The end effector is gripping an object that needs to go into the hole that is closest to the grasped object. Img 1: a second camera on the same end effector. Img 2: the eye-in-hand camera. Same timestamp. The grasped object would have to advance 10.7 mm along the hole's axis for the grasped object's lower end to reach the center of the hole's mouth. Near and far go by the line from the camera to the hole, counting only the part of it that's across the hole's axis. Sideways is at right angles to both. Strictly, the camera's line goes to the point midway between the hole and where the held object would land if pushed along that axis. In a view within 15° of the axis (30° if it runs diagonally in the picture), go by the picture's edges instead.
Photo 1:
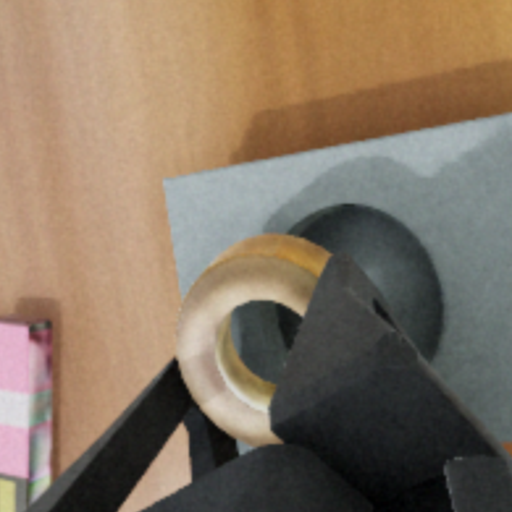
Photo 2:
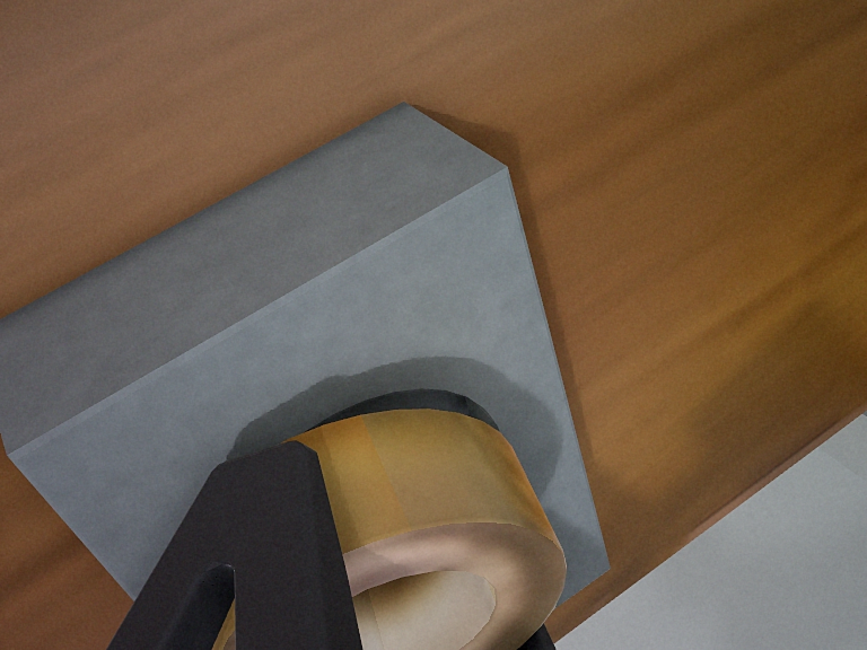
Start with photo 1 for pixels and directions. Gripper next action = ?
Swing the object's back end 15 deg up in the image and 3 deg away from the camera, pivoting on its leading end. Shift the object 13.7 mm toward the camera. Then push it straight in.
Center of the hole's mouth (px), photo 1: (347, 309)
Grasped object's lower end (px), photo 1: (280, 333)
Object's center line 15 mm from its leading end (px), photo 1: (265, 357)
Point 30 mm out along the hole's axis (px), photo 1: (305, 324)
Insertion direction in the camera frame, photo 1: [0.32, -0.14, 0.93]
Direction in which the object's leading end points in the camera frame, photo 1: [0.18, -0.37, 0.91]
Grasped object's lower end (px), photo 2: (356, 517)
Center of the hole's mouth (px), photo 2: (369, 516)
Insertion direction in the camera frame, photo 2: [-0.49, -0.47, 0.73]
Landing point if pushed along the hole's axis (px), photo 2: (325, 472)
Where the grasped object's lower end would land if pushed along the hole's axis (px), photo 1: (296, 327)
